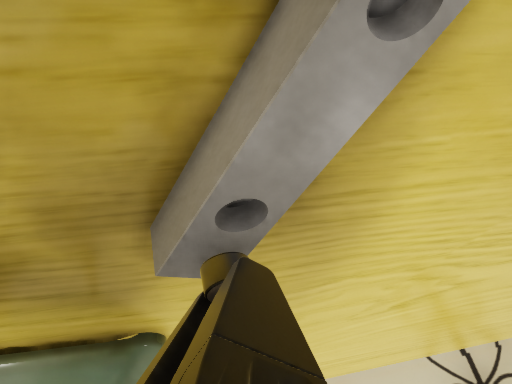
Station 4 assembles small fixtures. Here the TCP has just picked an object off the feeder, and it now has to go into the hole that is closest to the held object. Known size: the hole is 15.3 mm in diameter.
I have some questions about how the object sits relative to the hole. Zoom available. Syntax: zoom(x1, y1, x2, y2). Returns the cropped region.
zoom(130, 160, 300, 330)
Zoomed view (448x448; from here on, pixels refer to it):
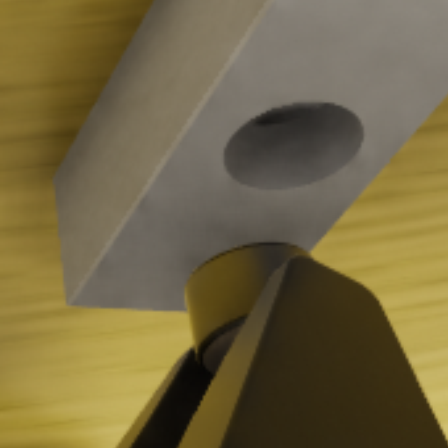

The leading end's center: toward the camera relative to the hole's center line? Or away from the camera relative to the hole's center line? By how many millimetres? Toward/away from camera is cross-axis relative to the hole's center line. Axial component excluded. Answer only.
10 mm away

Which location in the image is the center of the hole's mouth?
(294, 147)

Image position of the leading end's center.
(249, 276)

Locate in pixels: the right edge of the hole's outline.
(364, 130)

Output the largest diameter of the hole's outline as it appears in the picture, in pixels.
144

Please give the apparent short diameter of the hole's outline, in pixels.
82

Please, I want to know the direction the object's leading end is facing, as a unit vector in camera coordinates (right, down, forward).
[-0.24, -0.76, 0.61]

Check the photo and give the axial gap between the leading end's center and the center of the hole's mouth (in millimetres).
8

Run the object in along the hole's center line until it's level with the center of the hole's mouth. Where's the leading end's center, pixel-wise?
(236, 214)
